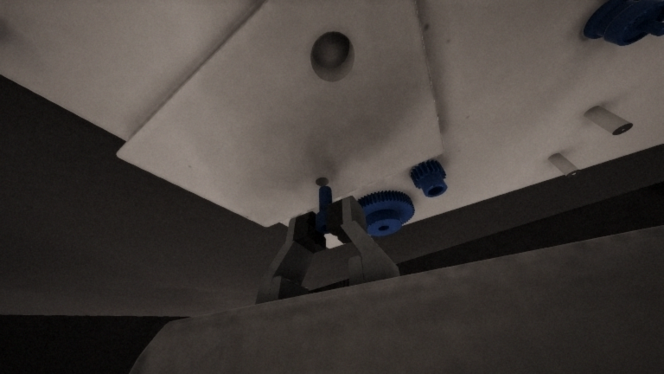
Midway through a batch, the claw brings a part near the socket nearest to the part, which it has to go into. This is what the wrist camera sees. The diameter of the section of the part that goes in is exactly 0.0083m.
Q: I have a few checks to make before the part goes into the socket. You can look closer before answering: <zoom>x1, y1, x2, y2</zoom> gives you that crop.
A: <zoom>270, 150, 370, 250</zoom>
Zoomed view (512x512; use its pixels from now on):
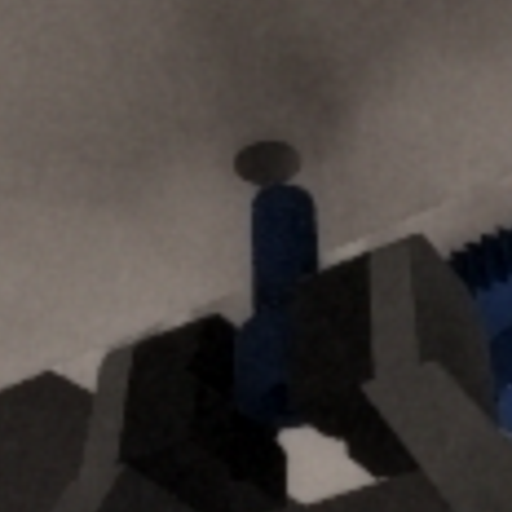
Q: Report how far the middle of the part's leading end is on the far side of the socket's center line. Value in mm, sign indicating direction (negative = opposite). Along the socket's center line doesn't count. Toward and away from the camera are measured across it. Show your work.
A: Leading end at [283, 204], socket at [268, 164]
Gap along the axis ≈ 6.8 mm
Pushed straight in, it lands at [280, 164]
Its miss has a component of 0.2 px away from the camera
Scale that way ≈ 4.89 px/mm
Offset = 0.2 / 4.89 = 0.0 mm
Answer: 0.0
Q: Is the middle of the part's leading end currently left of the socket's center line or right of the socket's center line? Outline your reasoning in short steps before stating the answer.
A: Leading end at [283, 204], socket at [268, 164]
Gap along the axis ≈ 6.8 mm
Pushed straight in, it lands at [280, 164]
Its miss has a component of 12.2 px right
Scale that way ≈ 7.56 px/mm
Offset = 12.2 / 7.56 = 1.6 mm
Answer: right
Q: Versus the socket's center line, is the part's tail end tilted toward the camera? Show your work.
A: Leading end at [283, 204]
20 mm back along its center line: [291, 333]
If it were straight, that would be at [293, 340]
The difference has a component of 6.9 px toward the camera
At about 4.44 px/mm, that's 6.9 / 4.44 = 1.6 mm
Its tail end leans asin(1.6 / 20) = 5° that way, so its leading end points away from the camera
Answer: yes
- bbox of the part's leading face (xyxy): [251, 182, 315, 225]
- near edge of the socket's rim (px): [266, 142]
